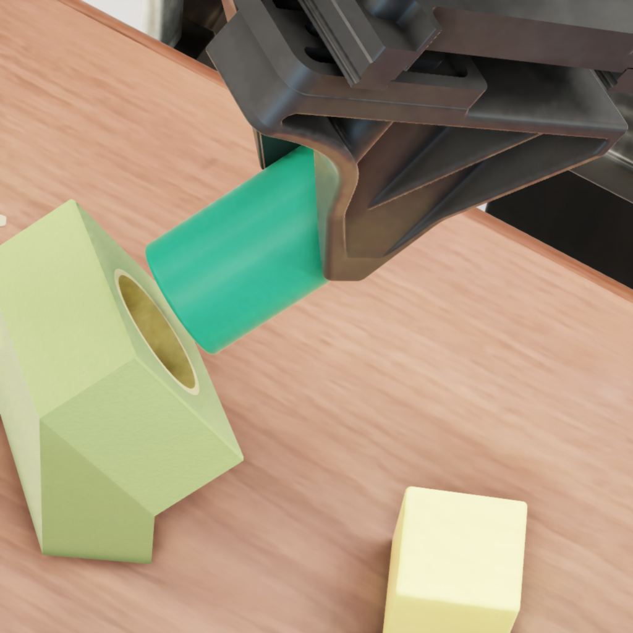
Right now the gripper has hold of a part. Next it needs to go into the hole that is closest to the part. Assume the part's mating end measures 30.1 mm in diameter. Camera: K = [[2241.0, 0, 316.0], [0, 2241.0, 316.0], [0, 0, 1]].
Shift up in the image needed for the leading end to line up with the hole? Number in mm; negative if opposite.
-3
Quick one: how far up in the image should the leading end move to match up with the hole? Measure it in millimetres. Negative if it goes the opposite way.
-3
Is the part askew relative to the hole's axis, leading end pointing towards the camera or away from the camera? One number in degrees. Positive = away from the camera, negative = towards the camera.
-1.3
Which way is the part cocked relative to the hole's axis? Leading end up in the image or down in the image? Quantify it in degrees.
Up, 0.9°
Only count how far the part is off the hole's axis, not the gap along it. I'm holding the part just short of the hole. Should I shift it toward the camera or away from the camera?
I should shift it toward the camera.
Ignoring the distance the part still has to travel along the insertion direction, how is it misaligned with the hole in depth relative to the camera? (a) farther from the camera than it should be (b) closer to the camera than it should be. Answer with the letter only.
a
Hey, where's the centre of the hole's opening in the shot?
[157, 331]
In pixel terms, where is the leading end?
[178, 301]
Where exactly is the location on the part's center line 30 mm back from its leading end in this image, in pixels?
[288, 232]
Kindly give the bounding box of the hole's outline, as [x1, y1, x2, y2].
[118, 275, 195, 388]
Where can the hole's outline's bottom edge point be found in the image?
[193, 388]
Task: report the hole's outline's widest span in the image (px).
134 px
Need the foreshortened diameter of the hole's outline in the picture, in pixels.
28 px
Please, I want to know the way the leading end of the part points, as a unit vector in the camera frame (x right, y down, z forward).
[-0.85, 0.52, 0.12]
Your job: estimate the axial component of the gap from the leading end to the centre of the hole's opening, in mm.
8 mm
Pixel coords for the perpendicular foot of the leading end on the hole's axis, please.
[185, 313]
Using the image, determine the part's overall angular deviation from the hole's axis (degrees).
1.6°
